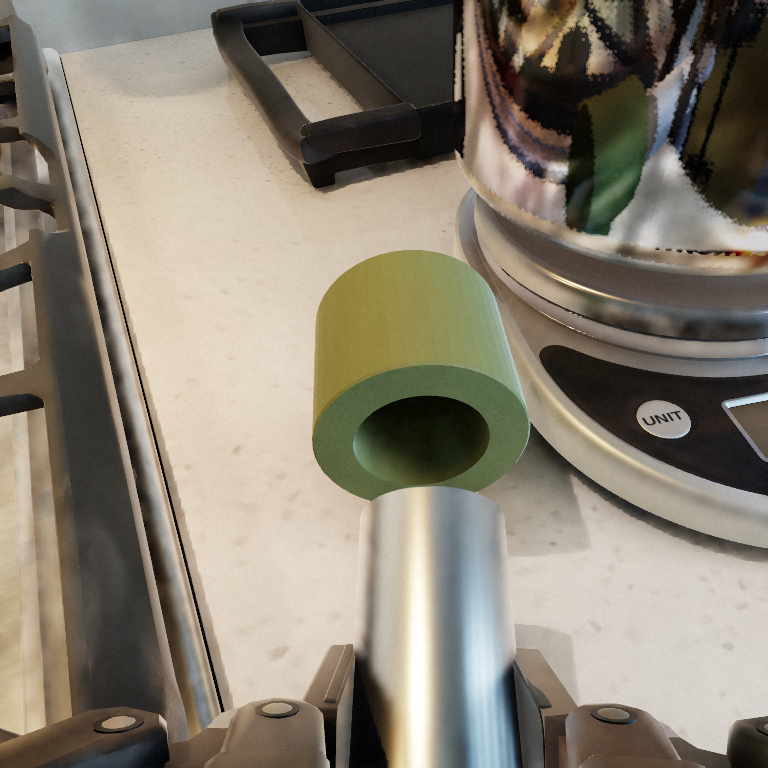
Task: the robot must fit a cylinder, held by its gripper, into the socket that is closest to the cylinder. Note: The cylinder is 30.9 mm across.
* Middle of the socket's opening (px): [421, 443]
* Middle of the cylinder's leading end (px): [431, 520]
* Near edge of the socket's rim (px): [415, 396]
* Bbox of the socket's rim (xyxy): [353, 395, 489, 485]
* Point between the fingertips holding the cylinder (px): [433, 701]
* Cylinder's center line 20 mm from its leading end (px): [433, 613]
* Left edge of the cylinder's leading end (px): [360, 521]
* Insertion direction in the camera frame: [-0.06, -0.70, 0.71]
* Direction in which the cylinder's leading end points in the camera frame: [0.03, -0.79, 0.61]
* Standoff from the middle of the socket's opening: 2.15 cm
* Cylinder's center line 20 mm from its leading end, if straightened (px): [442, 607]
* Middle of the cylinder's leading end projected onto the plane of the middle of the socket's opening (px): [422, 444]
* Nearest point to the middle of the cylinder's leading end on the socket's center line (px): [431, 519]

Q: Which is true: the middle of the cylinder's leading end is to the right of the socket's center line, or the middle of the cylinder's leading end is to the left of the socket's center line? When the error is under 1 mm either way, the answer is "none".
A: none

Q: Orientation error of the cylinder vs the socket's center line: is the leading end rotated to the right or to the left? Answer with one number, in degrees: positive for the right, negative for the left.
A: 6

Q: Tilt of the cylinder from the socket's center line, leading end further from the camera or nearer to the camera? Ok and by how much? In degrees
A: 8° nearer

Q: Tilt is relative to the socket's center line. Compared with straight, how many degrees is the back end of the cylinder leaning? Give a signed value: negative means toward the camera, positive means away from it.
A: +8°
